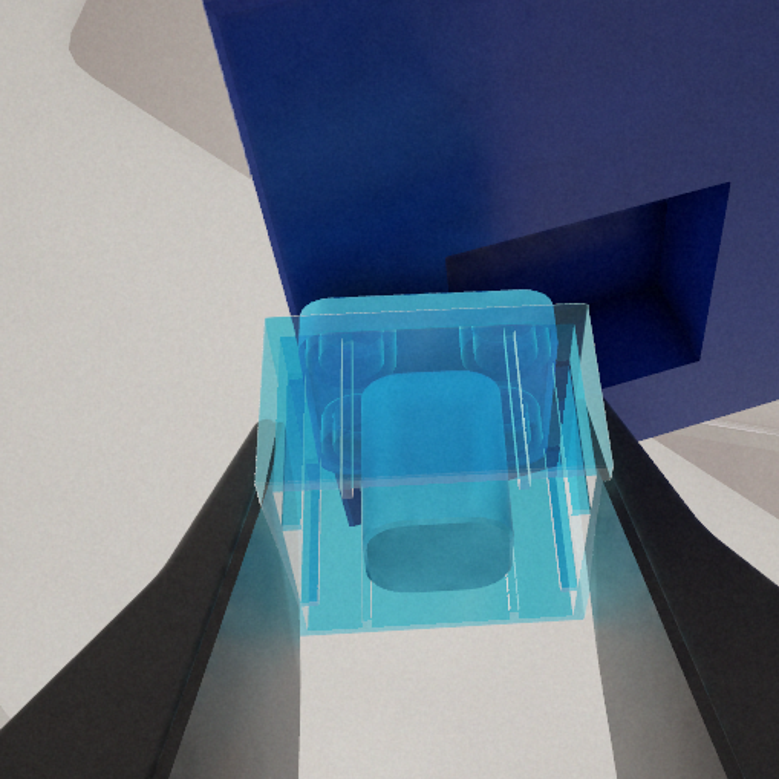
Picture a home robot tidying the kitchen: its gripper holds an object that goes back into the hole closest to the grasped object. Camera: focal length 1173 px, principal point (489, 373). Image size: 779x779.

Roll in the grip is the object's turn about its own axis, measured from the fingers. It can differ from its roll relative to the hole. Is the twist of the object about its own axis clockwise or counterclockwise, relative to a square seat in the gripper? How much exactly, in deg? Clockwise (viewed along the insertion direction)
Clockwise, 2.3°
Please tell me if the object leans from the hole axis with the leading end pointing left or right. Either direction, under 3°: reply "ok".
Right
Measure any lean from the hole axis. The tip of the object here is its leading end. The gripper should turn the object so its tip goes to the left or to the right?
So the tip goes to the left.
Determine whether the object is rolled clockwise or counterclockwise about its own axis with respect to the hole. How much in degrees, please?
Clockwise, 3.3°
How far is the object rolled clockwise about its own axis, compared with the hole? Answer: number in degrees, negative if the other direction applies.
3.3
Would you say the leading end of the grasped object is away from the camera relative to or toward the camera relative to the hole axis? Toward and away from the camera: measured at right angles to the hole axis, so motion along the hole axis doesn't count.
Toward
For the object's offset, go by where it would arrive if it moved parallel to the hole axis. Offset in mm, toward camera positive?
10 mm
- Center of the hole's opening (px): (586, 314)
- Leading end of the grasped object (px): (429, 368)
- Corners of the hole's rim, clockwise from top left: (445, 257), (731, 181), (699, 360), (462, 429)
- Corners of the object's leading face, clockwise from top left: (296, 295), (554, 284), (541, 429), (321, 440)
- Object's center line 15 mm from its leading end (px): (435, 483)
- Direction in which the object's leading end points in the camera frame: [-0.07, -0.80, 0.60]
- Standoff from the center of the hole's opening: 0.6 cm
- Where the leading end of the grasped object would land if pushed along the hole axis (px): (415, 330)
